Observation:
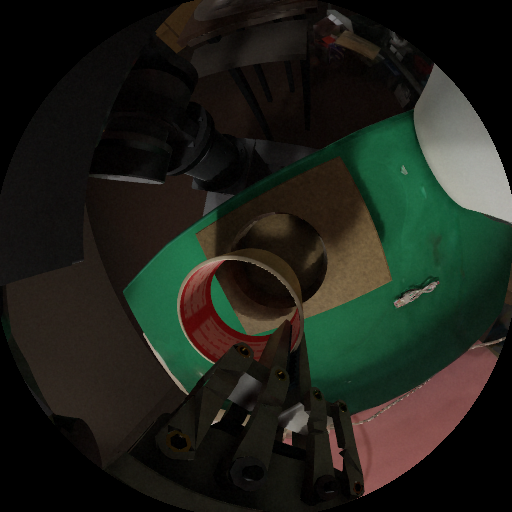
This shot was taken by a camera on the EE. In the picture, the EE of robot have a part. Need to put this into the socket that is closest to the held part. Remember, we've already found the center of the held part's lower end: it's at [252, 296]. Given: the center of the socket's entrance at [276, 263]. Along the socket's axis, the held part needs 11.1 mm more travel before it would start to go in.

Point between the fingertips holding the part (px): [286, 336]
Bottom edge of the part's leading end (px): [252, 337]
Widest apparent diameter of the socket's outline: 98 px
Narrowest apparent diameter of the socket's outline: 95 px
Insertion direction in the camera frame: [0.26, -0.18, 0.95]
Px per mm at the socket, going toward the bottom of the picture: 1.2
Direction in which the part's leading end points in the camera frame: [0.20, -0.12, 0.97]
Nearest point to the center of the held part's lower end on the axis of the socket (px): [274, 266]
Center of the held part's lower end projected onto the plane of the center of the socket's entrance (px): [255, 292]
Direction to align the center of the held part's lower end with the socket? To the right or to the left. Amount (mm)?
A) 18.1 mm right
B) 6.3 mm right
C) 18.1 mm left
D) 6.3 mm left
A
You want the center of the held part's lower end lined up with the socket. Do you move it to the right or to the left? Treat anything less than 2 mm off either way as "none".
Right
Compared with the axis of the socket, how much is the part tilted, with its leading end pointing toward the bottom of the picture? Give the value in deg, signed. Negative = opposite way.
+4
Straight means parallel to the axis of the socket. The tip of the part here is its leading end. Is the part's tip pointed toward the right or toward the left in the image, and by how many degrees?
Toward the left, 3°
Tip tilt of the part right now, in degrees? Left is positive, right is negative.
+3°
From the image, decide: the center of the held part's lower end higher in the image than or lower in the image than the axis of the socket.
Lower
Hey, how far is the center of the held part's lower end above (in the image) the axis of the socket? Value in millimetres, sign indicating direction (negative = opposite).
-27.6
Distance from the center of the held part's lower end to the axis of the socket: 33.0 mm
